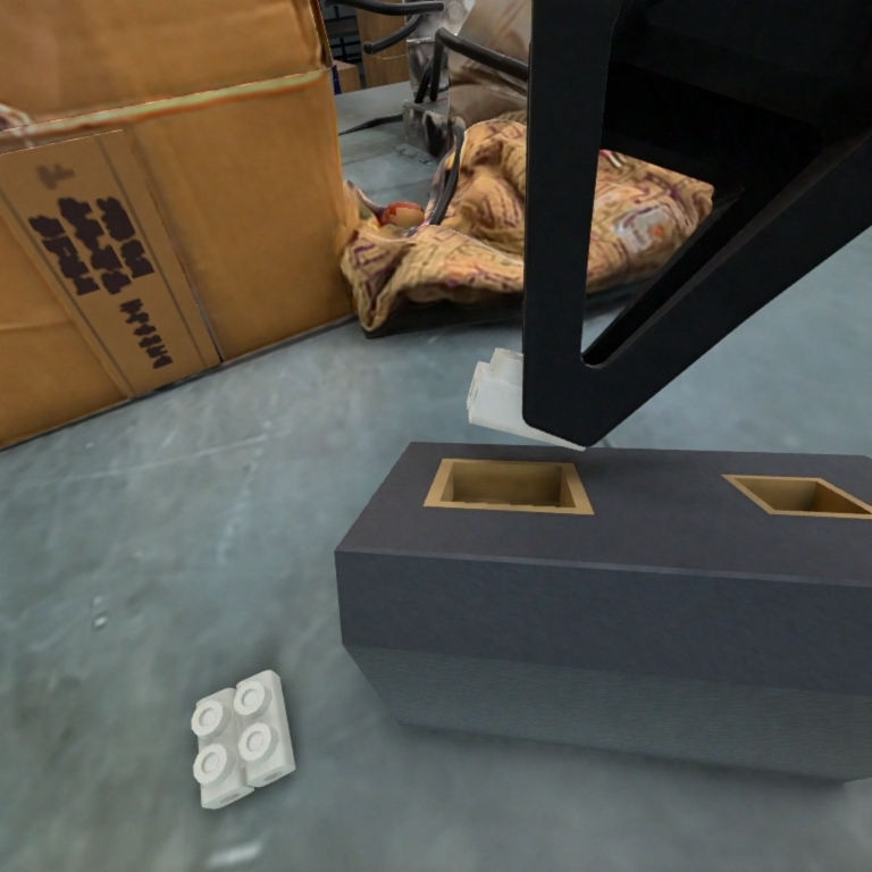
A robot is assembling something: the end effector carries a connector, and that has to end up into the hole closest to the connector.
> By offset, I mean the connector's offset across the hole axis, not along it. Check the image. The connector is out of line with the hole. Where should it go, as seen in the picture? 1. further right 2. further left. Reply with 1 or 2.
2
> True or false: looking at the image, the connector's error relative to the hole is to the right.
True
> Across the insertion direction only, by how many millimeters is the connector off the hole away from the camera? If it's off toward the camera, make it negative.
+10.1 mm
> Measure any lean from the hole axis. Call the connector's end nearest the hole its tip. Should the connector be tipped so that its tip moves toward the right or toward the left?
Its tip should move toward the right.
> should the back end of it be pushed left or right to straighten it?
left
